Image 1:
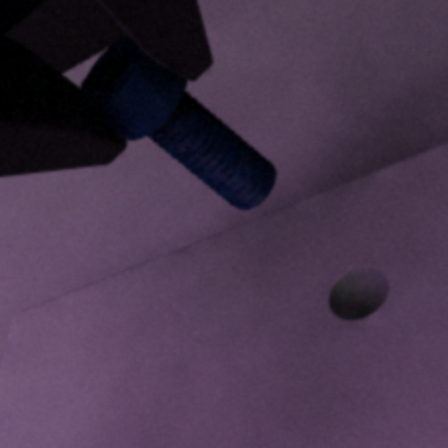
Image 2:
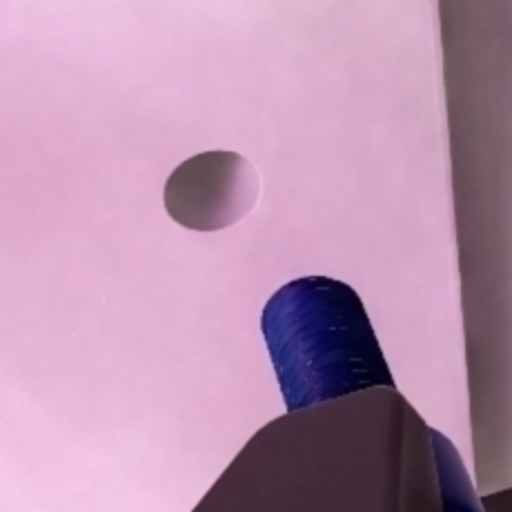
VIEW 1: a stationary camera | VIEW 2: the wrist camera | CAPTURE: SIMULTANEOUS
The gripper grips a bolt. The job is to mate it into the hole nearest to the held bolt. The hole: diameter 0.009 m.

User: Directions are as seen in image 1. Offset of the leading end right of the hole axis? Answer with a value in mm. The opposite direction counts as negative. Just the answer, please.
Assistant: -1

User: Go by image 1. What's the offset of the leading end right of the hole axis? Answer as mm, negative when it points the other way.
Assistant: -1

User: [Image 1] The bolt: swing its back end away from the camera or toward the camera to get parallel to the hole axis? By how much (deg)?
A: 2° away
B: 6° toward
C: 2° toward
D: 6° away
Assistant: C

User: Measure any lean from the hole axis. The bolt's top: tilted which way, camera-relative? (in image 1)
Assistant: Away from the camera.

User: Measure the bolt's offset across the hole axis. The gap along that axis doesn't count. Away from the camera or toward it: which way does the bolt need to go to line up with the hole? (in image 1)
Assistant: toward

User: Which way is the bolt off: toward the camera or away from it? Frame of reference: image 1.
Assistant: Away from the camera, 5 mm.

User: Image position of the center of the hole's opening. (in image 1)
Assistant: [357, 292]

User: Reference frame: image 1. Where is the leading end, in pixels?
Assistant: [253, 185]

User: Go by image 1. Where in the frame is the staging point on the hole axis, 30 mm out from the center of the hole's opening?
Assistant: [237, 161]

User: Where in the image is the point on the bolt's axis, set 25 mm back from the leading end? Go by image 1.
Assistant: [127, 84]

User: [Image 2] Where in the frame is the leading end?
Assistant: [311, 315]

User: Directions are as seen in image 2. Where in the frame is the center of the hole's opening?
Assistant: [213, 192]

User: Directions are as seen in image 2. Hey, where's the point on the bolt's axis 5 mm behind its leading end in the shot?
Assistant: [324, 352]

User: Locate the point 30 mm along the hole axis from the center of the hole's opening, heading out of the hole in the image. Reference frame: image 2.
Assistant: [293, 424]

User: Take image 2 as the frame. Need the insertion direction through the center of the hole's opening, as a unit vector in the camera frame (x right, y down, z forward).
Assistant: [-0.28, -0.69, 0.67]

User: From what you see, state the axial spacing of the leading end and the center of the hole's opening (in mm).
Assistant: 22 mm

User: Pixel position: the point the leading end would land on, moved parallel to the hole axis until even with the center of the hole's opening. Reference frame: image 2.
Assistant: [250, 156]

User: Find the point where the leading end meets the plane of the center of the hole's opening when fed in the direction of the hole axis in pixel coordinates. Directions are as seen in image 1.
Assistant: [337, 276]

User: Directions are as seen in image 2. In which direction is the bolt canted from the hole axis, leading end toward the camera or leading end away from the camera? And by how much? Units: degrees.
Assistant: Away, 7°
